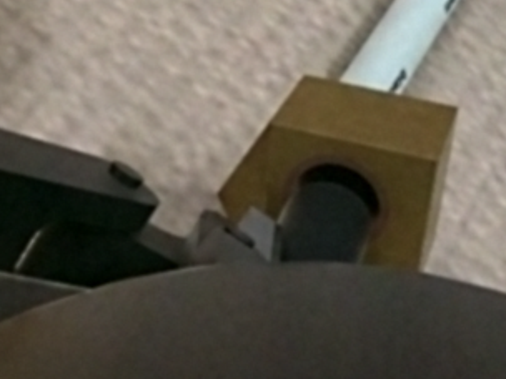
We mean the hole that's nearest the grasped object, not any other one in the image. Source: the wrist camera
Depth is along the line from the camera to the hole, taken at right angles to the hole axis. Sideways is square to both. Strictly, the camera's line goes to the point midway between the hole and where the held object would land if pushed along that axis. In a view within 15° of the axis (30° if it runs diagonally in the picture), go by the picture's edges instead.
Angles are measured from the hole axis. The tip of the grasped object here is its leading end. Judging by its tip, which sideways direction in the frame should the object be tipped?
Right
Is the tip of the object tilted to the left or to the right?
The tip is tilted to the left.
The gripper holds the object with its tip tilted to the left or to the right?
The tip is tilted to the left.
